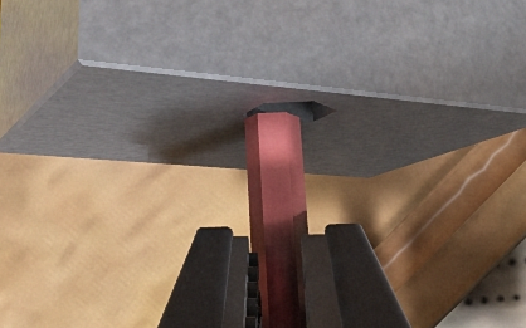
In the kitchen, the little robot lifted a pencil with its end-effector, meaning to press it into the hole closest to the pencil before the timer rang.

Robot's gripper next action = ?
Shift the pencil 2.5 mm to the right and 2.2 mm nearer to the camera. Then slide it straight in.
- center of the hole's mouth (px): (289, 112)
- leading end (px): (271, 118)
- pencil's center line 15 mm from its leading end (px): (279, 231)
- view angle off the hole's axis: 75°
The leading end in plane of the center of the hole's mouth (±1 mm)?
yes
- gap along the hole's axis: 0.1 mm
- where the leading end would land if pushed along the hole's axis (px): (271, 117)
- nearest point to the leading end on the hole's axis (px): (289, 113)
